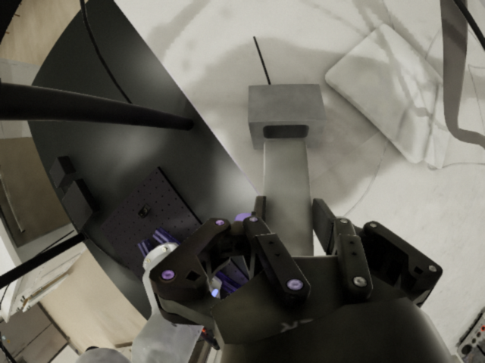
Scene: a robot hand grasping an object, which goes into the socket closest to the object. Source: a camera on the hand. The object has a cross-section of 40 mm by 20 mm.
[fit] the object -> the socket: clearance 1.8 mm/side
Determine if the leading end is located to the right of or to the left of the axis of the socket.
left
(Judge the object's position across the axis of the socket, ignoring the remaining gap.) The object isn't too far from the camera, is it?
Yes, it is.
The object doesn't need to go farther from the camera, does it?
No, it doesn't.
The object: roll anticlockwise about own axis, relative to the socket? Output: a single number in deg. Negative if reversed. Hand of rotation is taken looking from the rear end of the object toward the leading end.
0
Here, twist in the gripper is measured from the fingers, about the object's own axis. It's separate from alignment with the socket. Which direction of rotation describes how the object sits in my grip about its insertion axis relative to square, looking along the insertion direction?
Counterclockwise
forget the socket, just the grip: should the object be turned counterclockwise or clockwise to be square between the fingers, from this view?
clockwise
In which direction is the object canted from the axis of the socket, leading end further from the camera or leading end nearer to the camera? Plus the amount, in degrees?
6° further
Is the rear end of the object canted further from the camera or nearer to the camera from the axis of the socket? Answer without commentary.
nearer
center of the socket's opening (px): [285, 131]
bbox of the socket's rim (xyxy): [262, 124, 309, 138]
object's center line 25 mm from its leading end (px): [285, 166]
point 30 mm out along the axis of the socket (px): [287, 160]
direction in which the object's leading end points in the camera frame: [0.06, -0.90, 0.43]
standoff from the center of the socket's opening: 1.06 cm
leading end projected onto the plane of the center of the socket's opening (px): [284, 134]
